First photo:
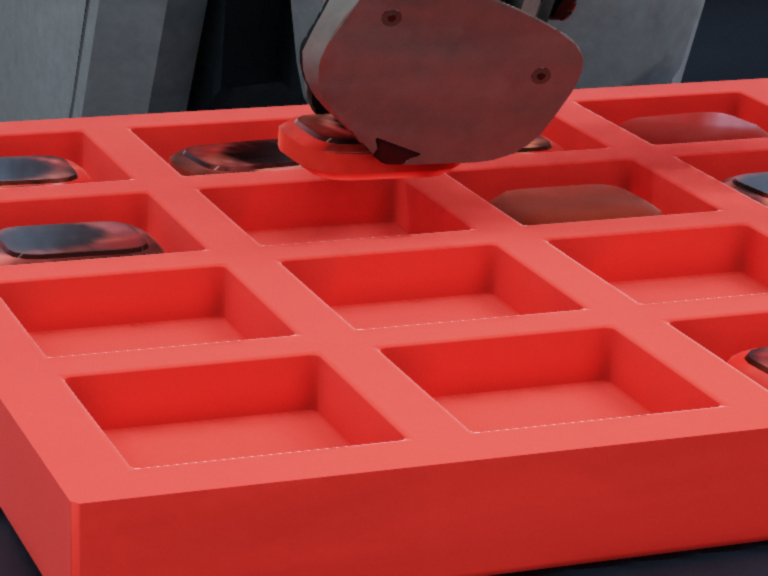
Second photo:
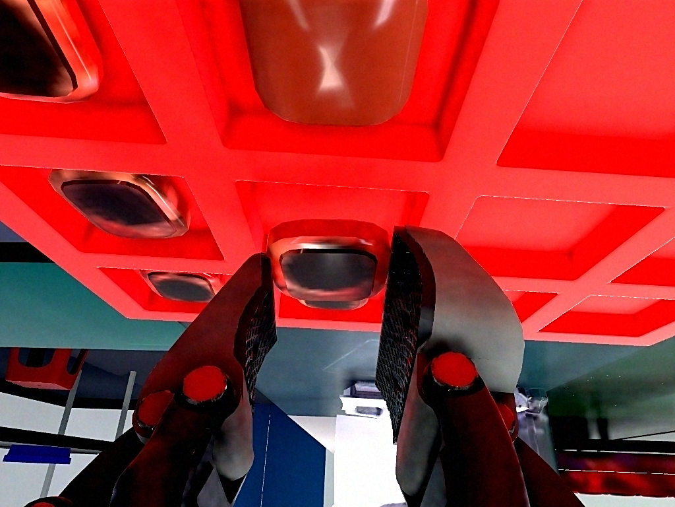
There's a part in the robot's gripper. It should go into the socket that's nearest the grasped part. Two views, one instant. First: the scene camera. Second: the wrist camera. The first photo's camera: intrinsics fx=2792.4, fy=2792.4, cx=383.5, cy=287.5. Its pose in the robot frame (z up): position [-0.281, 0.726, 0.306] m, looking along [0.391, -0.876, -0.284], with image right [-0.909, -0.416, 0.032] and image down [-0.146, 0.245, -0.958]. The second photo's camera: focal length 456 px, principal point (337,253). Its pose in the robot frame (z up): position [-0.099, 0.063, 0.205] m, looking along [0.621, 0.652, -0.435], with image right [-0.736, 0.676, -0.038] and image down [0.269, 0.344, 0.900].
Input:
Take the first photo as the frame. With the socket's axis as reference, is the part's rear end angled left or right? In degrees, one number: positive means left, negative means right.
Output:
-2

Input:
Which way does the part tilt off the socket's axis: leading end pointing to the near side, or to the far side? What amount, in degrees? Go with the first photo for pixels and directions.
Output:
1° to the far side

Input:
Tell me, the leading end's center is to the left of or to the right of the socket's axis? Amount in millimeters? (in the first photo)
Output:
8.1 mm right

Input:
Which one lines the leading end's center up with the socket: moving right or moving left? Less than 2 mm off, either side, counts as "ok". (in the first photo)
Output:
left

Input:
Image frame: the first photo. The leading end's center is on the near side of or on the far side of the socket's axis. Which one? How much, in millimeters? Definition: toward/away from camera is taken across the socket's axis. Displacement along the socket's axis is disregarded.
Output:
3.6 mm to the far side

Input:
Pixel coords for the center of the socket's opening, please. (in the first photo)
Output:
(332,208)

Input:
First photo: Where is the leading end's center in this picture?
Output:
(368,164)

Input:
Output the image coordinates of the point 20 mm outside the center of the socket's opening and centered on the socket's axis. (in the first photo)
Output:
(334,124)

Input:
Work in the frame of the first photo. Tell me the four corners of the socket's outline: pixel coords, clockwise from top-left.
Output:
(191,187), (396,174), (479,229), (262,244)

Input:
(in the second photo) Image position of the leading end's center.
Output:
(329,249)

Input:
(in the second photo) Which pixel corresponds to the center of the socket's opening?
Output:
(332,233)

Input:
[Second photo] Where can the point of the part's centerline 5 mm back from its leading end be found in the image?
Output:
(329,265)

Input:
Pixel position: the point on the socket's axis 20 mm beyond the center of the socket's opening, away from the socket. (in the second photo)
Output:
(329,294)

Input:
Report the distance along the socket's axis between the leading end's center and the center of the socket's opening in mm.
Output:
9.8 mm

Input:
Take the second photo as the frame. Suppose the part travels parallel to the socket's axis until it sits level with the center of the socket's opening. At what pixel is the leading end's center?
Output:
(331,219)

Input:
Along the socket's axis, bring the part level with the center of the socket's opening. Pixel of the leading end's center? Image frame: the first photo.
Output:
(367,205)

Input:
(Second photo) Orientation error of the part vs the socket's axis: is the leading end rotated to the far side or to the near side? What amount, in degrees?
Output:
2° to the far side

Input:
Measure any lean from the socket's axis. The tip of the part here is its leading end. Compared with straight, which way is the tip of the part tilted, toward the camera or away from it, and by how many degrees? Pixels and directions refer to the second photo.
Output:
Away from the camera, 2°
